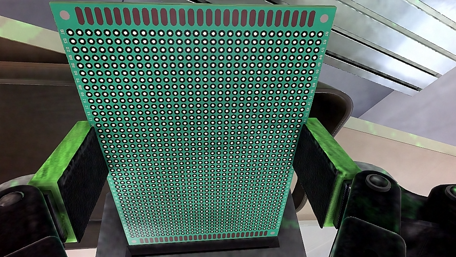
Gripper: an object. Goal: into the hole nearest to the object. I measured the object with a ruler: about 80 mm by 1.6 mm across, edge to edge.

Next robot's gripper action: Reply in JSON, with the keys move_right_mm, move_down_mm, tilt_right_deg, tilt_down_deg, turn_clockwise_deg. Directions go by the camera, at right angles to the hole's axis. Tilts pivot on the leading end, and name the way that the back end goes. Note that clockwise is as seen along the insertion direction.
{"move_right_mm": 0.9, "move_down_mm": 2.6, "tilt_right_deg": 5, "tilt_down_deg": 15, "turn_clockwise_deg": -2}
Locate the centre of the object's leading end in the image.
(204, 239)
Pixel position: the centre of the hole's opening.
(205, 246)
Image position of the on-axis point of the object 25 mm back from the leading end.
(204, 211)
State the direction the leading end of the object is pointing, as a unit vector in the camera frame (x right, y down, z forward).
[-0.04, 0.79, 0.61]
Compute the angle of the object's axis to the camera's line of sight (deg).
30.8
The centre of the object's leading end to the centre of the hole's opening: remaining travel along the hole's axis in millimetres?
Unclear from nearly end-on: probably 0 to 18 mm. A side view would settle it.
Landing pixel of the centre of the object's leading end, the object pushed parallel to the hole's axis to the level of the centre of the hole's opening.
(204, 241)
